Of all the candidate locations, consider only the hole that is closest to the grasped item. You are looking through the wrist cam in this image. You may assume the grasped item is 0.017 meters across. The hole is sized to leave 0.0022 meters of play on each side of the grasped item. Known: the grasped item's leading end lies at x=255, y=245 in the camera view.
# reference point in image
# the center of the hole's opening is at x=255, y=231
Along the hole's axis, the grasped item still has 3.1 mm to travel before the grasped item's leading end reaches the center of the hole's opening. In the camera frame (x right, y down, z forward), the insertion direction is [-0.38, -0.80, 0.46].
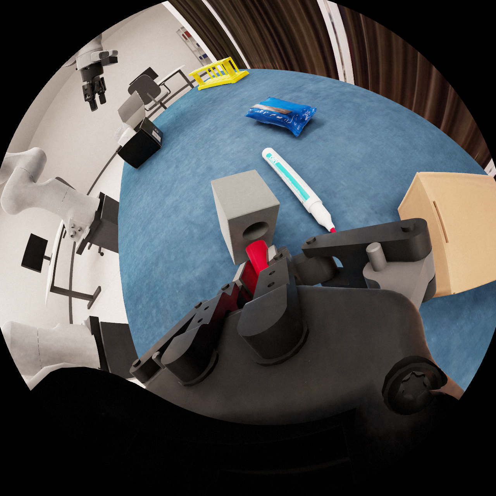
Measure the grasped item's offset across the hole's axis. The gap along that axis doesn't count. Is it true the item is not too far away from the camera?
No

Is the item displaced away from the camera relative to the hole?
Yes

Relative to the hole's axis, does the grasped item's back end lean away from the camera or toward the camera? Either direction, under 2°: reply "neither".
away
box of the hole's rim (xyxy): [242, 221, 268, 240]
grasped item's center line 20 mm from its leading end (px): x=265, y=267
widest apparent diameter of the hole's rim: 29 px
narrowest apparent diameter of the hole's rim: 15 px
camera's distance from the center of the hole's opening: 13.4 cm
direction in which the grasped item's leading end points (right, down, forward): [-0.40, -0.84, 0.36]
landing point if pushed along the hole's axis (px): x=253, y=242
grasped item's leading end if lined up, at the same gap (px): x=257, y=234
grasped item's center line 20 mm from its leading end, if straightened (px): x=265, y=266
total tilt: 6°
